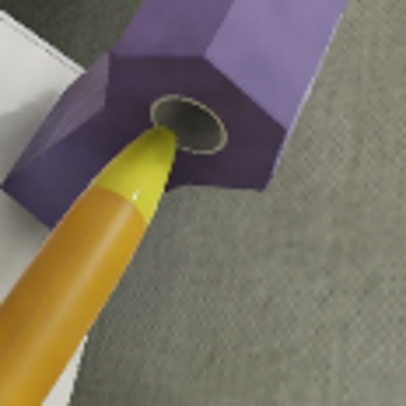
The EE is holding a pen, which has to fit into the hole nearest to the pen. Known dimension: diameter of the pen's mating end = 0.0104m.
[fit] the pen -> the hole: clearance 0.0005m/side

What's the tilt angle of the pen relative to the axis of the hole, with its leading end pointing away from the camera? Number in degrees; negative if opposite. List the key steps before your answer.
If it were straight, the pen would be seen about 54° from end-on
It's seen about 59° from end-on
Its tail end leans 59 - 54 = 5° farther from the camera, so its leading end points closer to the camera
=> -5
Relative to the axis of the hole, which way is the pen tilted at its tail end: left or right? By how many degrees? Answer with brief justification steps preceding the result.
Leading end at [165, 133]
30 mm back along its center line: [66, 286]
If it were straight, that would be at [79, 286]
The difference has a component of 11.9 px left
At about 7.21 px/mm, that's 11.9 / 7.21 = 1.7 mm
Its tail end leans asin(1.7 / 30) = 3° that way, so its leading end points right
=> left, 3°
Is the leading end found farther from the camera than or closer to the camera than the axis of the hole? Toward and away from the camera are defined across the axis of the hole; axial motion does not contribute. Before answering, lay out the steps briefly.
Leading end at [165, 133], hole at [187, 125]
Gap along the axis ≈ 0.9 mm
Pushed straight in, it lands at [167, 130]
Its miss has a component of 13.8 px farther from the camera
Scale that way ≈ 3.81 px/mm
Offset = 13.8 / 3.81 = 3.6 mm
=> farther
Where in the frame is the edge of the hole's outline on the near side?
[199, 105]
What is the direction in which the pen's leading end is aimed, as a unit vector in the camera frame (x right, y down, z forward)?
[0.53, -0.68, 0.51]
